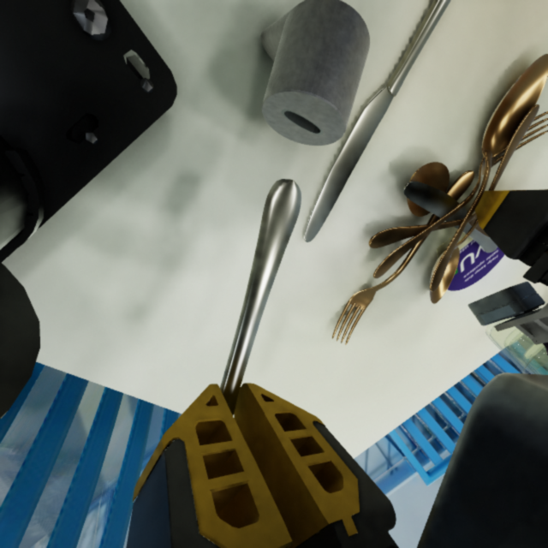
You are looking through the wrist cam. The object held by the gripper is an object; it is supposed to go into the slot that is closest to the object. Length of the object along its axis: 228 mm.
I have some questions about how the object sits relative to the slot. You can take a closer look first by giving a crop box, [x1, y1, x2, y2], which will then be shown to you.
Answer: [170, 50, 430, 310]
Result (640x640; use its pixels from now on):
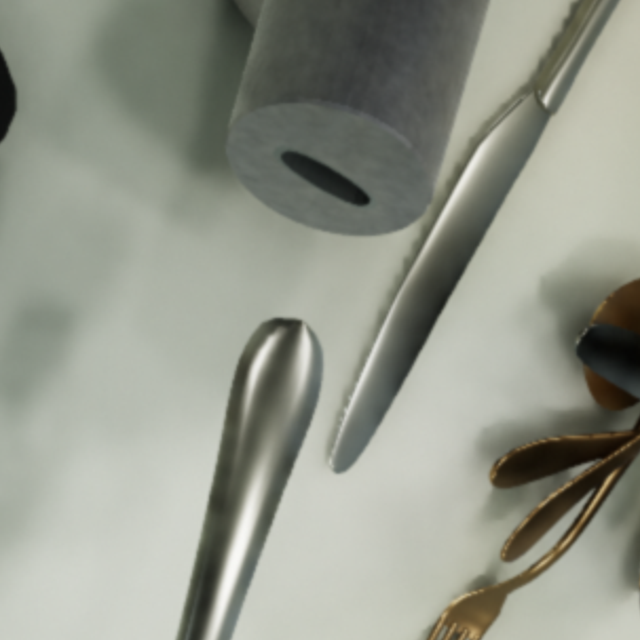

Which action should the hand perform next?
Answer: Shift the object 1.8 mm left and 4.3 mm farther from the camera. Then guide it straight in.
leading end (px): (296, 321)
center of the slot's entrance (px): (326, 179)
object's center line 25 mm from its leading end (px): (258, 455)
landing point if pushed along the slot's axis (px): (339, 169)
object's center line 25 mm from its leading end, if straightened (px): (257, 455)
